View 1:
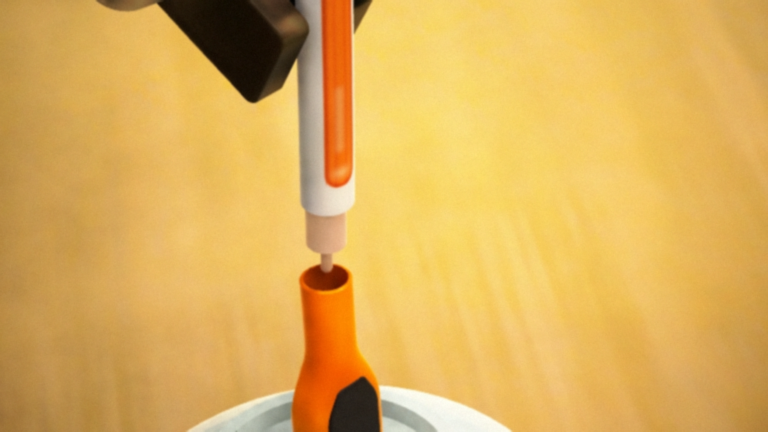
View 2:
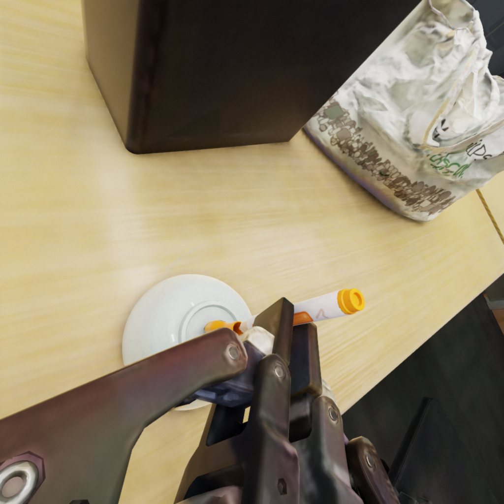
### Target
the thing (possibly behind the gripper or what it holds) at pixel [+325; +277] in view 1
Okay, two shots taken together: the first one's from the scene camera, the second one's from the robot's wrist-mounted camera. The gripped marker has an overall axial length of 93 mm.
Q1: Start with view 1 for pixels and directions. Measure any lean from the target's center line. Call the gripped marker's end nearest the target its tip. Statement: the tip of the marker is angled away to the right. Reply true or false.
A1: false
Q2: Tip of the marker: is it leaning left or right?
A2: Left.
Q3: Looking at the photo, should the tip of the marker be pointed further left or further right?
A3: It should be pointed further right.
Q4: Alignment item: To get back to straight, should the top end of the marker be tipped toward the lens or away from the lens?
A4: The top end should be tipped 3° away from the lens.
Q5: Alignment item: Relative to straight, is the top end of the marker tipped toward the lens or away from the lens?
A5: The top end is tipped 3° toward the lens.
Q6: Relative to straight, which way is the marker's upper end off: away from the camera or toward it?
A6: Its upper end is off toward the camera.
